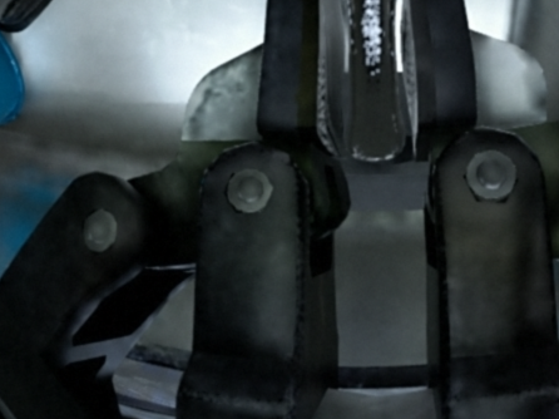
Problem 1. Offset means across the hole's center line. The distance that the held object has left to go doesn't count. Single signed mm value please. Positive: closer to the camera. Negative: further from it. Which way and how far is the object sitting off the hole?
4.4
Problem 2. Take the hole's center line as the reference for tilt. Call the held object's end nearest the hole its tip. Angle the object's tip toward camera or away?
toward
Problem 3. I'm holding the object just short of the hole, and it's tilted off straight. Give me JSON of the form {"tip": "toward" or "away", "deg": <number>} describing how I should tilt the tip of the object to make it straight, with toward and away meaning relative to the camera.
{"tip": "toward", "deg": 2}
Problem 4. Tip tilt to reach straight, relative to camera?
2° toward the camera.
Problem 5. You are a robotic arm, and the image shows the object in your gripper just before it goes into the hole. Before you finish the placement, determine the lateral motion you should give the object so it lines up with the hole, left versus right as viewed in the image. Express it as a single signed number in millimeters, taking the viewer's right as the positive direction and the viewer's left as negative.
+5.4 mm
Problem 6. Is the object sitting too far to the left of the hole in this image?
Yes
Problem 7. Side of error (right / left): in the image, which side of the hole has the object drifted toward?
Left
